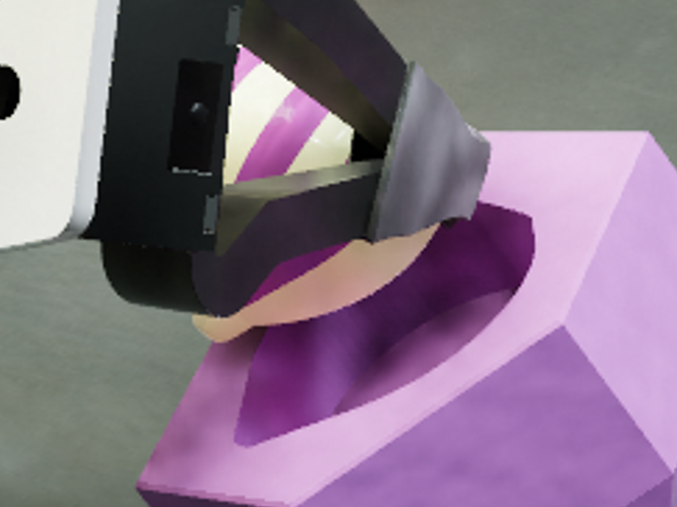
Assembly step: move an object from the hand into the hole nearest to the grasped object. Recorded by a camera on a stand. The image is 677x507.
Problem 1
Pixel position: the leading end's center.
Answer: (322, 199)
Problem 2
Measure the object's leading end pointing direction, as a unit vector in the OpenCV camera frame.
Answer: [0.58, 0.49, 0.65]
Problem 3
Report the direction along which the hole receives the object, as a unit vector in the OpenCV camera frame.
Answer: [0.58, 0.72, 0.38]
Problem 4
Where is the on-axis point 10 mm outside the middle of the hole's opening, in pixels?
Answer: (349, 260)
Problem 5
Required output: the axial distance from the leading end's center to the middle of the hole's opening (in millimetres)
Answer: 9.3 mm
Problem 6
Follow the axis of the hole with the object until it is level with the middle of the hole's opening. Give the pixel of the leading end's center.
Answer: (355, 243)
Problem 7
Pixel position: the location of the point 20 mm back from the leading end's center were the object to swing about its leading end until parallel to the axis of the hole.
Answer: (249, 103)
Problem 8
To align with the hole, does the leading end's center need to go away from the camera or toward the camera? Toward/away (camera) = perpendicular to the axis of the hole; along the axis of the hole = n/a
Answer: toward
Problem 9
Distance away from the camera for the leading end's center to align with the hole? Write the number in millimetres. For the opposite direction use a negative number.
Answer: -30.3
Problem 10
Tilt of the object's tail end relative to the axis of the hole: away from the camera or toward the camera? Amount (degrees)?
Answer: toward, 19°
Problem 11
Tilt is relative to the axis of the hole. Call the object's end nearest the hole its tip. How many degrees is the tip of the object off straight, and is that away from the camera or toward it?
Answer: 19°, away from the camera
